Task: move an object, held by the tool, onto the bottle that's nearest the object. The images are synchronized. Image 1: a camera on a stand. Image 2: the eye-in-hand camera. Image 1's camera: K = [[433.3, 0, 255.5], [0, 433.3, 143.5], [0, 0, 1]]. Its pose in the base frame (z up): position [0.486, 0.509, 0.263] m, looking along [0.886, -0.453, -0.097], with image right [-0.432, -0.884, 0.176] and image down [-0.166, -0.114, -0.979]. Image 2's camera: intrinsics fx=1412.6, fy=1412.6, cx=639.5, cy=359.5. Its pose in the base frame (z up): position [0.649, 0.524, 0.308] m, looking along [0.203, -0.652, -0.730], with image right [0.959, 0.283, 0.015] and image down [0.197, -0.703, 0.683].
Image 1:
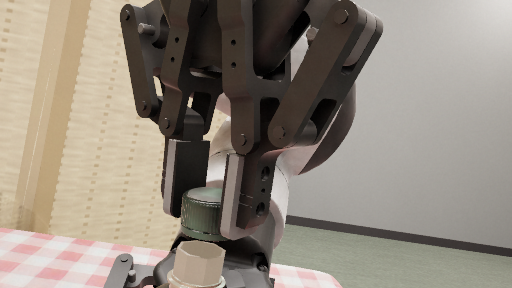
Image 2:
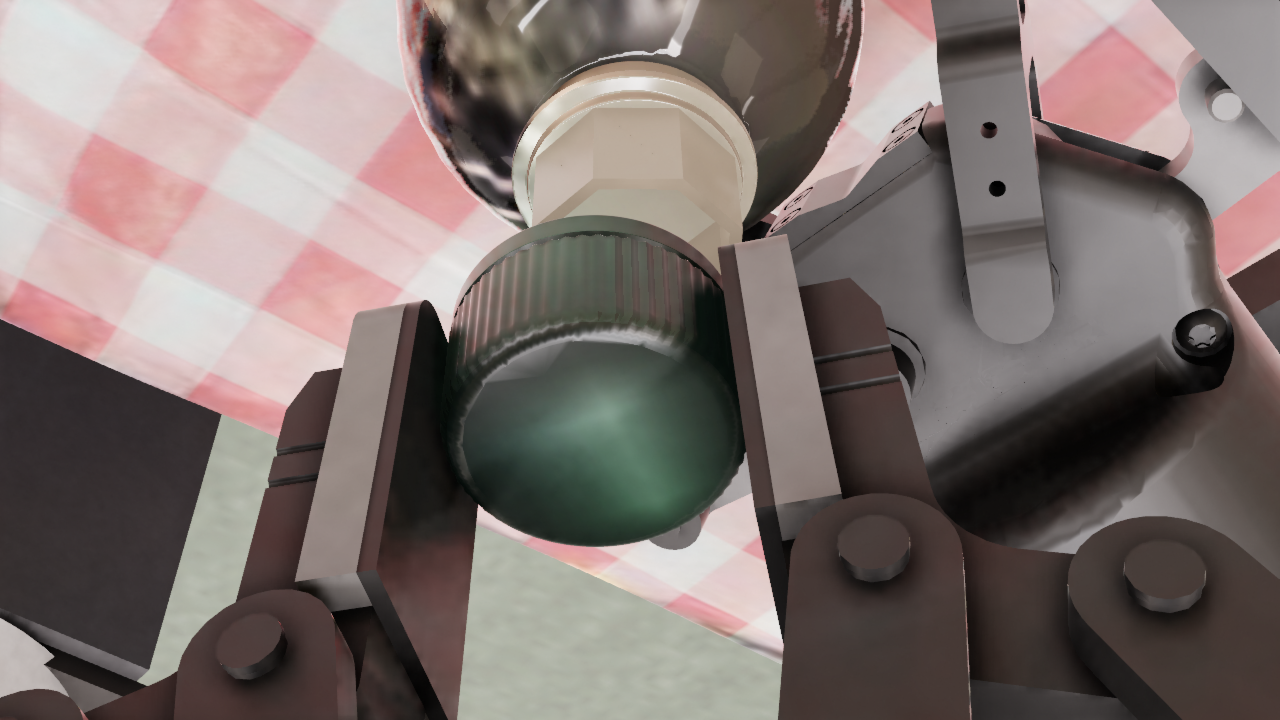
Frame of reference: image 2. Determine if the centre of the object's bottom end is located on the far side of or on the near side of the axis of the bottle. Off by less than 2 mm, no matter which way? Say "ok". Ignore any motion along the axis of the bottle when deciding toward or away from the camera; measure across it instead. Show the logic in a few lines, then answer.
Image 2: leading end at (595, 334), bottle at (636, 262)
Image 1: leading end at (211, 229), bottle at (201, 249)
Let g be the gap along the axis, d the offset away from image 2's camera, and s the offset to the right in image 2
s ≈ -4.4 mm
In image 2 it looks 7.4 mm out along the axis: 0.63 g + 0.78 d + 0.02 s = 7.4
In image 1 it looks 9.7 mm out along the axis: 0.94 g + 0.21 d + 0.27 s = 9.7
Solving: g = 11.5 mm, d = 0.3 mm
So: ok
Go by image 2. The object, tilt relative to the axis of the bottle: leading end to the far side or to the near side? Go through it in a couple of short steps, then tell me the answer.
If it were straight, the object would be seen about 42° from end-on
It's seen about 37° from end-on
Its tail end leans 42 - 37 = 5° to the near side, so its leading end points to the far side
So: Far side
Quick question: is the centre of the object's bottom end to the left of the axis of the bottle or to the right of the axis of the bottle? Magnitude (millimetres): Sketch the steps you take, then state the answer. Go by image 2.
Leading end at (595, 334), bottle at (636, 262)
Gap along the axis ≈ 11.6 mm
Pushed straight on, it lands at (596, 264)
Its miss has a component of 40.1 px left
Scale that way ≈ 9.1 px/mm
Offset = 40.1 / 9.1 = 4.4 mm
So: 4.4 mm left
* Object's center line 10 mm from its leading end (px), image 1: (213, 209)
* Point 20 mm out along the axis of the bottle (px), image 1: (208, 209)
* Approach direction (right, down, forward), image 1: [-0.18, 0.98, 0.10]
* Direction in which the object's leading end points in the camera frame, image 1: [-0.10, 0.98, 0.16]
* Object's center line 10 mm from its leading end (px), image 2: (595, 395)
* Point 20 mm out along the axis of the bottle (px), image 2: (639, 389)
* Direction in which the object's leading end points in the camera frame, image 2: [-0.02, -0.61, 0.79]
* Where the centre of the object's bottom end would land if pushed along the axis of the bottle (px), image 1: (207, 252)
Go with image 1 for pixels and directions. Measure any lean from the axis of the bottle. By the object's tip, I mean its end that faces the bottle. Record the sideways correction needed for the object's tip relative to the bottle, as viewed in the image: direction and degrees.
Left, 4°
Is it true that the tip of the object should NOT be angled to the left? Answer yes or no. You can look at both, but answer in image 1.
no
